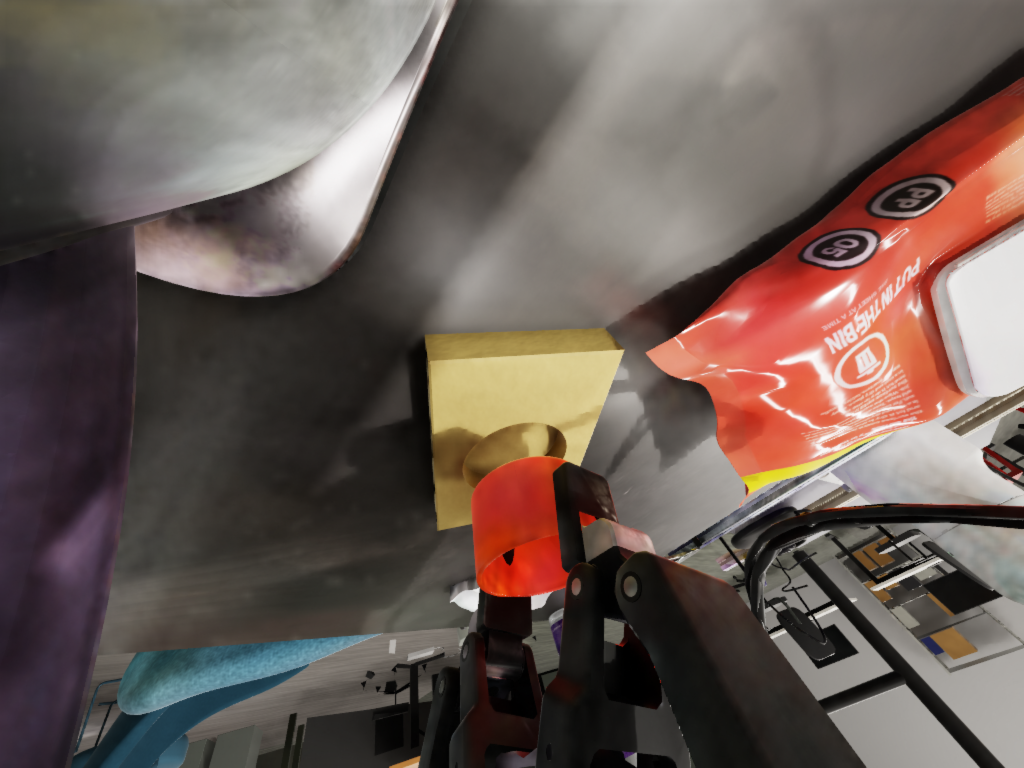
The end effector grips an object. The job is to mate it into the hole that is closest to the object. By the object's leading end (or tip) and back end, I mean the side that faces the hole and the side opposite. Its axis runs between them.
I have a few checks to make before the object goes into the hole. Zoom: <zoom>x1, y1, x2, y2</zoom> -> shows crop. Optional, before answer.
<zoom>440, 360, 670, 590</zoom>
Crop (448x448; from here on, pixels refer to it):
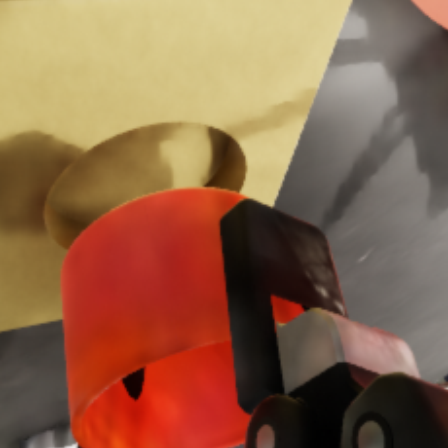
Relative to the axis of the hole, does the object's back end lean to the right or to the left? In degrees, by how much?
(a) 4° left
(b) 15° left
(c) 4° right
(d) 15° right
a
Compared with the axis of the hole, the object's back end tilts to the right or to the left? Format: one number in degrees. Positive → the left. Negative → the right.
4
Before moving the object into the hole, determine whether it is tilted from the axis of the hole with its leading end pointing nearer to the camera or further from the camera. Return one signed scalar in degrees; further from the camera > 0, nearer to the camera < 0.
2
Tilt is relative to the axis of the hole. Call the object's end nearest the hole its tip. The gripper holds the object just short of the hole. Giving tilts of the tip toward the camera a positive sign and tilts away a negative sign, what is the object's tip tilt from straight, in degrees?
-2°
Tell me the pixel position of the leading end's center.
(168, 251)
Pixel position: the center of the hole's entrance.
(148, 196)
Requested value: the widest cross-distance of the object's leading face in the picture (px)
214
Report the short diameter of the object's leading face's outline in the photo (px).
119
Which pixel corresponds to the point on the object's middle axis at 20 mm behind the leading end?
(190, 334)
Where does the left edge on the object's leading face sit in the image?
(66, 282)
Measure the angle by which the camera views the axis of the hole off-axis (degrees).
55
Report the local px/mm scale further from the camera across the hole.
2.3
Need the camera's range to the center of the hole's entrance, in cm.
16.4 cm
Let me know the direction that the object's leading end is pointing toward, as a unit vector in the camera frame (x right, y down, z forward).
[-0.19, -0.62, 0.76]
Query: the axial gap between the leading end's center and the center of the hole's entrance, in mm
16.2
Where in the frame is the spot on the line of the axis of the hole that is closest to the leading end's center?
(167, 252)
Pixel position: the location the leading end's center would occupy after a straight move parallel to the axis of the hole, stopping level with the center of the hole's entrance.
(149, 196)
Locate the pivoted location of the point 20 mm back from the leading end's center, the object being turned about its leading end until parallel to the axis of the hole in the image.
(197, 333)
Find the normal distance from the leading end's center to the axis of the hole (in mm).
0.3
